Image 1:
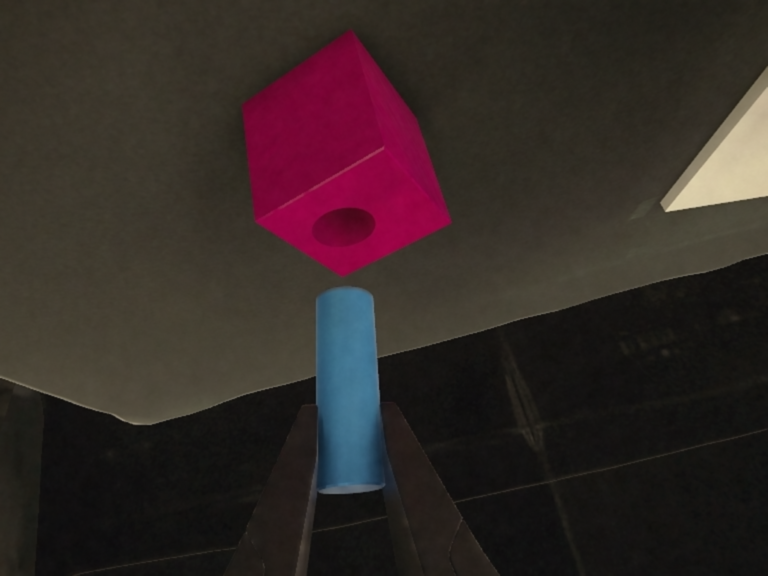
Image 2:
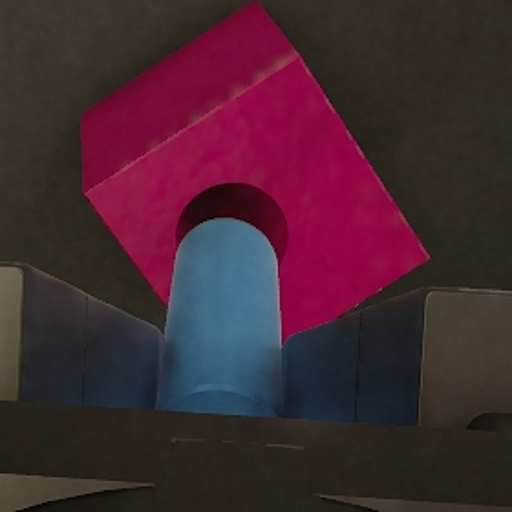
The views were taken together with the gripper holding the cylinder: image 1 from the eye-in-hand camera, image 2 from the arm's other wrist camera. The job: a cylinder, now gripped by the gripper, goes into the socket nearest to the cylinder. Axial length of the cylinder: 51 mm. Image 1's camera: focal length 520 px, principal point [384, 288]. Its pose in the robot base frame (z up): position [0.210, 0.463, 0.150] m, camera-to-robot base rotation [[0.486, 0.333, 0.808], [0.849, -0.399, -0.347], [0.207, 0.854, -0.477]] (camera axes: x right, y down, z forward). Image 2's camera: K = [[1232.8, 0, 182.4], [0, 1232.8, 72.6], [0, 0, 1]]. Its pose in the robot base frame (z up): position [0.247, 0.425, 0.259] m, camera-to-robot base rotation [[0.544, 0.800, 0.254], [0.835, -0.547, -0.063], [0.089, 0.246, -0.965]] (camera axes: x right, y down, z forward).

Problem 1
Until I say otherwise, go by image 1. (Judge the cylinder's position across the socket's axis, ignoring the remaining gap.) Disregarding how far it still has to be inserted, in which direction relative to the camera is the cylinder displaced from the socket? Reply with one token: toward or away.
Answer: toward
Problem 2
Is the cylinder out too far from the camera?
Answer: No
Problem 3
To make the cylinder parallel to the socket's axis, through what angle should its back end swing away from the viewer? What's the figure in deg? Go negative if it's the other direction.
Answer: -0.9
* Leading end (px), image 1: [344, 297]
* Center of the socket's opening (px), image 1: [344, 228]
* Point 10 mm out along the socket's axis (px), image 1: [349, 253]
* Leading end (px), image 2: [226, 264]
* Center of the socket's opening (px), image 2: [232, 236]
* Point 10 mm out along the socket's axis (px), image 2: [239, 258]
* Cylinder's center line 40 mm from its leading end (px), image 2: [221, 399]
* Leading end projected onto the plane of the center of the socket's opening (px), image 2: [206, 200]
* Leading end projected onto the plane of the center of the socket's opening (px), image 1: [328, 216]
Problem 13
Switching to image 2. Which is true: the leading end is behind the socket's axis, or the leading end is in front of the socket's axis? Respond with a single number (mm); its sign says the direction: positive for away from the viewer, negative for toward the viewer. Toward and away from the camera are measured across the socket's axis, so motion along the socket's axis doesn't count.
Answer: -8.2
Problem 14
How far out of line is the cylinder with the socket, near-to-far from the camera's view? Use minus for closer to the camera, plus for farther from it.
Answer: -8.2 mm
